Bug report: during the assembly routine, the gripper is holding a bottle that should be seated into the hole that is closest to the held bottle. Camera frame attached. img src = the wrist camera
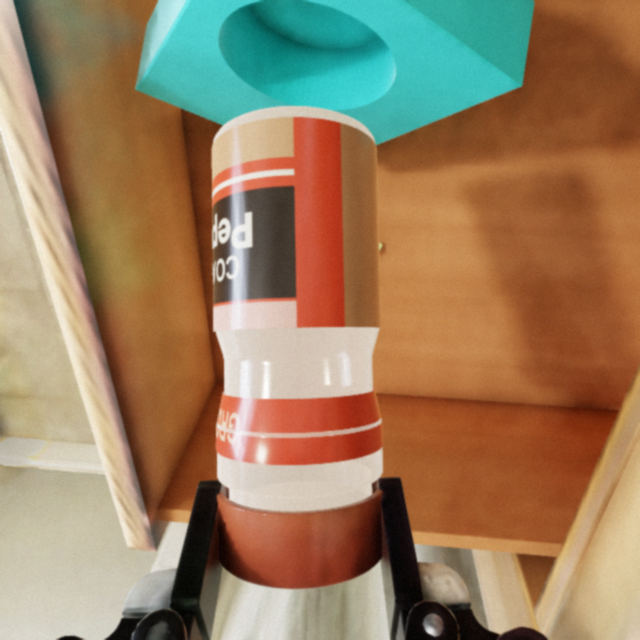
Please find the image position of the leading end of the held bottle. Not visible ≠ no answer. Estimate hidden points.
[294, 141]
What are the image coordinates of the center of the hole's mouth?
[307, 64]
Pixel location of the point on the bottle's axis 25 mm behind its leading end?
[296, 217]
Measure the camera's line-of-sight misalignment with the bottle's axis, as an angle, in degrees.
66.4
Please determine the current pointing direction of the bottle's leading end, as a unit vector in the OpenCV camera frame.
[-0.02, -1.00, 0.05]
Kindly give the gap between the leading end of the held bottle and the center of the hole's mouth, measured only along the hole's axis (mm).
25
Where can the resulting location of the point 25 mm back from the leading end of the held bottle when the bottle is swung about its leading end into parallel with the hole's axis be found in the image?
[282, 216]
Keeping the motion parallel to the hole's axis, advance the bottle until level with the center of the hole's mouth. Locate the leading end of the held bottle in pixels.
[306, 68]
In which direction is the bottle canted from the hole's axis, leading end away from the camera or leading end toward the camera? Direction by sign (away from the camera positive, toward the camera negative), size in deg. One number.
+1.7
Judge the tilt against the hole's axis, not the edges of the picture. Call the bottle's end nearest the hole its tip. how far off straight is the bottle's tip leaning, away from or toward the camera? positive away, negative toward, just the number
+1.7°
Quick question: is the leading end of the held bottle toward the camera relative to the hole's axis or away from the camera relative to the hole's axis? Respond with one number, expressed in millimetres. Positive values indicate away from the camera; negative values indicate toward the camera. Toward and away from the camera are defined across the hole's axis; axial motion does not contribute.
+2
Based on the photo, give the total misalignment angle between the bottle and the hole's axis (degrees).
10.3
